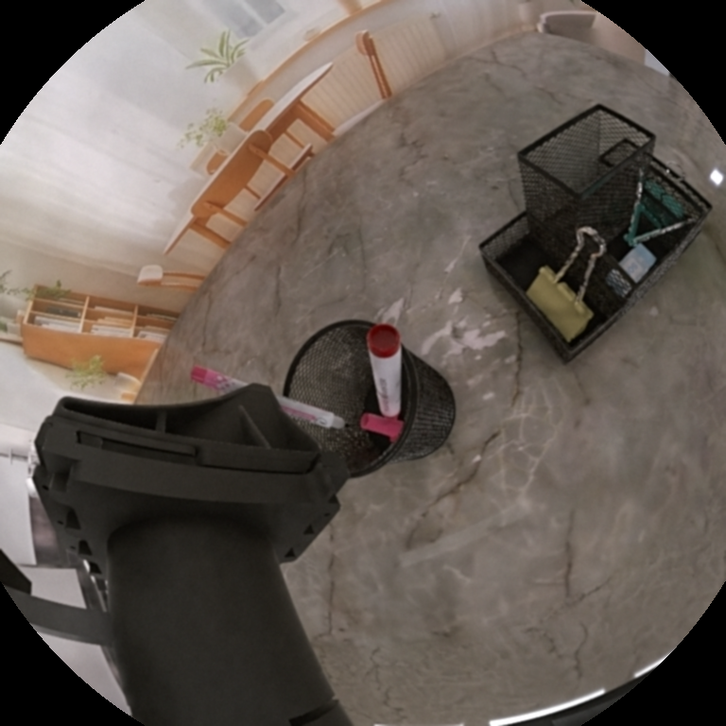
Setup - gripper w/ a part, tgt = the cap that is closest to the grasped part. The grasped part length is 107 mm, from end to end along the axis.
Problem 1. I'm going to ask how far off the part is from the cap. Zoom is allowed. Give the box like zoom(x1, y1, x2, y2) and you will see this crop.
zoom(300, 380, 400, 480)
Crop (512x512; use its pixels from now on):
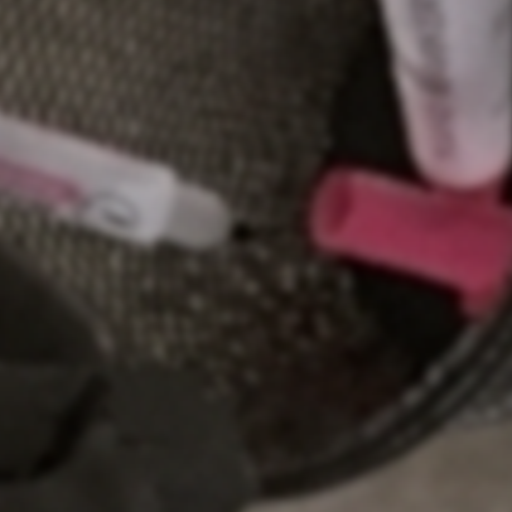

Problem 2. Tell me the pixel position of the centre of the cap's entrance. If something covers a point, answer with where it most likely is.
[333, 206]

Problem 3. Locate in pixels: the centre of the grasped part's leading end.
[259, 237]

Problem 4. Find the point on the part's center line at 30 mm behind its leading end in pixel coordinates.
[51, 172]

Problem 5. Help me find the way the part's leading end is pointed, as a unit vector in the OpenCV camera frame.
[0.84, 0.35, 0.41]

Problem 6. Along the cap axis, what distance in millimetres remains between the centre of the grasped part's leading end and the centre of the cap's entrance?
9 mm

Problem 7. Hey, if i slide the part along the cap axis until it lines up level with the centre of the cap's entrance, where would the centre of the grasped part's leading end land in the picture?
[319, 253]

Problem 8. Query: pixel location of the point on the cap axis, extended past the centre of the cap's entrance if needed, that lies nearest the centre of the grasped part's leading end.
[273, 189]

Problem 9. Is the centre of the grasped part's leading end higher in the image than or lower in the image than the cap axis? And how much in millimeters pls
Lower, 7 mm

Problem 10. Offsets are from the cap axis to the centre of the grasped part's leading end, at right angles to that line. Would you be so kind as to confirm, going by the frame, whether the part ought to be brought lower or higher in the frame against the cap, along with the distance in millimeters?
Higher, 7 mm

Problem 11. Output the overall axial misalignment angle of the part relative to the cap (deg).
2°
